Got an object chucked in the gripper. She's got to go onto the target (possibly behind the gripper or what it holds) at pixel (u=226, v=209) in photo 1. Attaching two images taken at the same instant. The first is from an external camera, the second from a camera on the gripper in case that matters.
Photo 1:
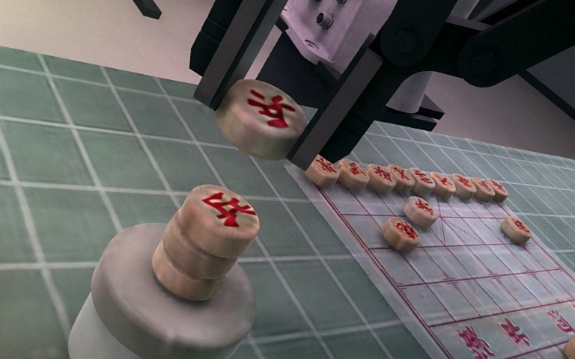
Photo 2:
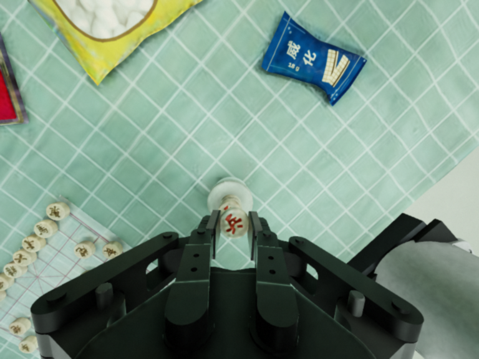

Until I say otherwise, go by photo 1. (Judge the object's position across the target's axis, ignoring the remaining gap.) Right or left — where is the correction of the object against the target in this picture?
Right
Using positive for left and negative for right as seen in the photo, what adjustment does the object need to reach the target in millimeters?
-4.9 mm
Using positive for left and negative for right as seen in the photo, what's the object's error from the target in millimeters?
+4.9 mm
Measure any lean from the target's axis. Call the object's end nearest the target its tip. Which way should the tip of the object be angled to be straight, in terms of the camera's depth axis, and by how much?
Toward the camera, 8°
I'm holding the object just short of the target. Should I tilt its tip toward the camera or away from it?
Toward the camera.
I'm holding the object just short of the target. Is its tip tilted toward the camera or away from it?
Away from the camera.
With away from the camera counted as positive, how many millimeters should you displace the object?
4.7 mm
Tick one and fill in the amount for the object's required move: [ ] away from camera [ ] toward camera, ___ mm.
Away from camera, 4.7 mm
